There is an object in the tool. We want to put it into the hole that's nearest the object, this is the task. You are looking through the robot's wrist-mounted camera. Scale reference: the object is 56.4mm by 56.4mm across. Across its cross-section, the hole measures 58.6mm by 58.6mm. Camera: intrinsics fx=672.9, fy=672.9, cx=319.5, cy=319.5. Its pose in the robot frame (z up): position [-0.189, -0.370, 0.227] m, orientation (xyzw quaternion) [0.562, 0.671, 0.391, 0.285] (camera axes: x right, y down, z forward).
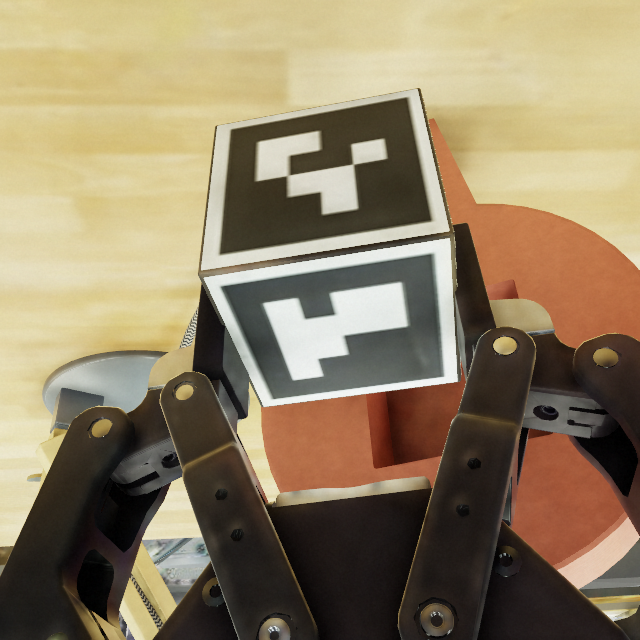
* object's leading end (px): (353, 318)
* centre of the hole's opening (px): (445, 371)
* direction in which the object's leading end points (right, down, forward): [0.19, 0.62, 0.76]
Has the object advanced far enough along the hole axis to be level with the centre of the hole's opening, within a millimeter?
no
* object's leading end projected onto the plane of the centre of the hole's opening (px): (394, 374)
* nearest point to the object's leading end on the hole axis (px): (411, 312)
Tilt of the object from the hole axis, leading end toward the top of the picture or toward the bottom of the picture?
down
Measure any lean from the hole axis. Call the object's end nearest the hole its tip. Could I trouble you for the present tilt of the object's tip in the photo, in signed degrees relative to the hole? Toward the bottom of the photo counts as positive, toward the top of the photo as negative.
+8°
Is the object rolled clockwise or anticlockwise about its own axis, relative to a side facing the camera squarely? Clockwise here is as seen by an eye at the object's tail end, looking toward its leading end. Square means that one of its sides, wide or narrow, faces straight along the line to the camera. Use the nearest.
clockwise
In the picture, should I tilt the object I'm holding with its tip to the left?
No
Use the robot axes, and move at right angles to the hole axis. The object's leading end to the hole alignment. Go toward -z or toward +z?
+z
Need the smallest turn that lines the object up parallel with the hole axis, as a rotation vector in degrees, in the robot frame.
[-4, 6, 12]
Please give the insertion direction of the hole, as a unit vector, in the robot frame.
[0.82, 0.57, 0.00]
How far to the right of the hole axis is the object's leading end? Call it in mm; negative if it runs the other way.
-18.1
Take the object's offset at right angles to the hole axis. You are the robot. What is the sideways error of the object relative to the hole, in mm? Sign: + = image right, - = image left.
-18.1 mm
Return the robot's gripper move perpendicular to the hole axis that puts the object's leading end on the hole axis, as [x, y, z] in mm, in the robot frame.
[-10.2, 14.7, 3.4]
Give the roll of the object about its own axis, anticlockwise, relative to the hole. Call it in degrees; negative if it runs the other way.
+1
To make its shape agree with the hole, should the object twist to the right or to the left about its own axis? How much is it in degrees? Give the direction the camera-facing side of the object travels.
left, 1°
